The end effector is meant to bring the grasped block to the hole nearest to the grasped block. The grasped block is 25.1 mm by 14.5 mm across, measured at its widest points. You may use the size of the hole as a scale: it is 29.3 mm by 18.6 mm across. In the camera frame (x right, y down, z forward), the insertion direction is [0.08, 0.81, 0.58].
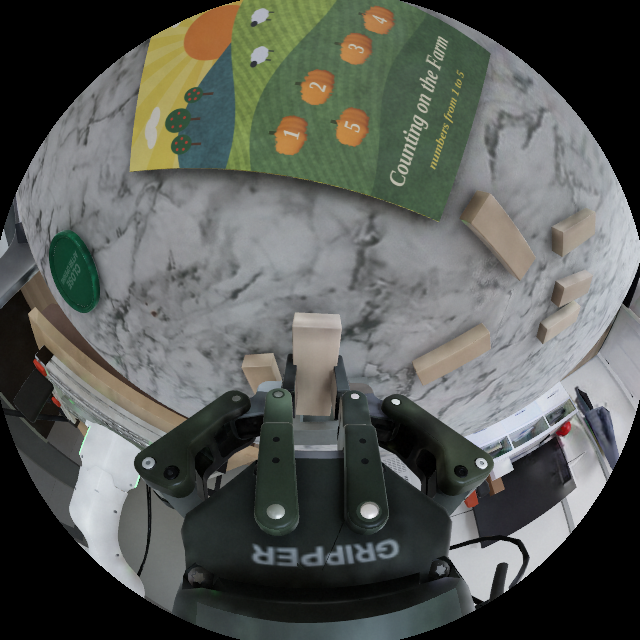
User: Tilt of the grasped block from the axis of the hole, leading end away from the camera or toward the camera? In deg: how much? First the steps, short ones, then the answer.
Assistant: If it were straight, the grasped block would be seen about 33° from end-on
It's seen about 37° from end-on
Its back end leans 37 - 33 = 4° away from the camera, so its leading end points toward the camera
Final answer: toward, 4°

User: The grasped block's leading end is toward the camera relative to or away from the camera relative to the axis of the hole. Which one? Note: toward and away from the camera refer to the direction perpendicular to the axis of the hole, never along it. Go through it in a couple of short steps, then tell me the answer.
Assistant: Leading end at (312, 408), hole at (318, 411)
Gap along the axis ≈ 16.0 mm
Pushed straight in, it lands at (314, 418)
Its miss has a component of 6.0 px toward the camera
Scale that way ≈ 1.05 px/mm
Offset = 6.0 / 1.05 = 5.7 mm
Final answer: toward

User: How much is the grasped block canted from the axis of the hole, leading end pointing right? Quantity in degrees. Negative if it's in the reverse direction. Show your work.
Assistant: Leading end at (312, 408)
50 mm back along its center line: (315, 356)
If it were straight, that would be at (303, 361)
The difference has a component of 12.6 px right
At about 1.72 px/mm, that's 12.6 / 1.72 = 7.3 mm
Its back end leans asin(7.3 / 50) = 8° that way, so its leading end points left
Final answer: -8
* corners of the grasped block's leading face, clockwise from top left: (296, 399), (329, 401), (330, 416), (294, 415)
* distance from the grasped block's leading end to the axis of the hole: 6.9 mm
